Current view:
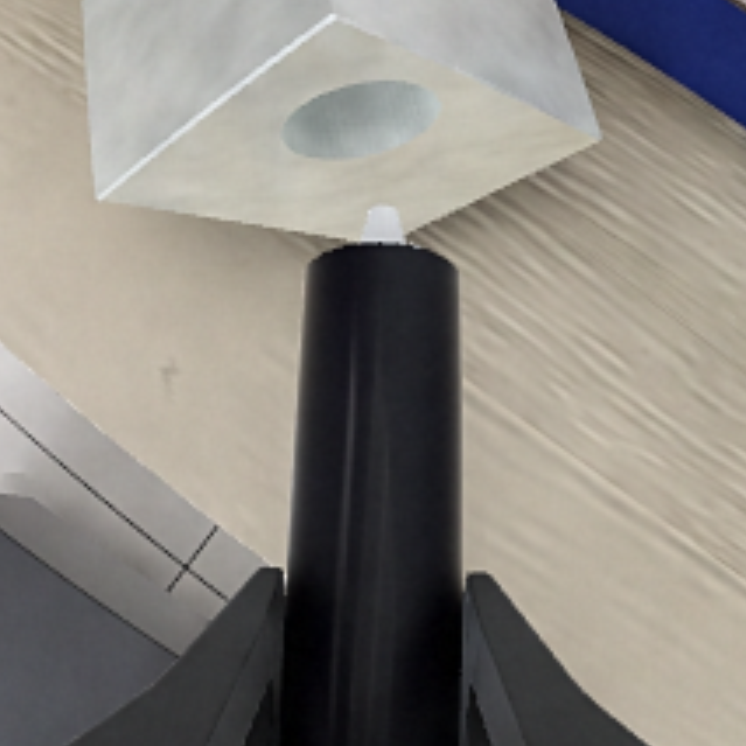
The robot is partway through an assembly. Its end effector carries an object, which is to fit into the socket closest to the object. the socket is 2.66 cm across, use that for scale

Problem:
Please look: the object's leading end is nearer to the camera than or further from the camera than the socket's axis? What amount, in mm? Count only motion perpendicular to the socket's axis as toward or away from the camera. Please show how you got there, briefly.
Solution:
Leading end at (383, 212), socket at (361, 123)
Gap along the axis ≈ 16.1 mm
Pushed straight in, it lands at (363, 123)
Its miss has a component of 1.1 px further from the camera
Scale that way ≈ 2.72 px/mm
Offset = 1.1 / 2.72 = 0.4 mm
So: 0.4 mm further
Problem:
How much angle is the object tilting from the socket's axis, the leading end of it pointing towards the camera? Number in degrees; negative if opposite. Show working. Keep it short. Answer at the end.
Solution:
If it were straight, the object would be seen about 69° from end-on
It's seen about 59° from end-on
Its rear end leans 69 - 59 = 10° nearer to the camera, so its leading end points further from the camera
So: -10
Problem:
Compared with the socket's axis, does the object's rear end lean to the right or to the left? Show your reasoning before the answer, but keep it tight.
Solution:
Leading end at (383, 212)
50 mm back along its center line: (376, 530)
If it were straight, that would be at (450, 528)
The difference has a component of 70.4 px to the left
At about 7.06 px/mm, that's 70.4 / 7.06 = 10.0 mm
Its rear end leans asin(10.0 / 50) = 12° that way, so its leading end points to the right
So: left
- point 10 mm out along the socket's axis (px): (373, 177)
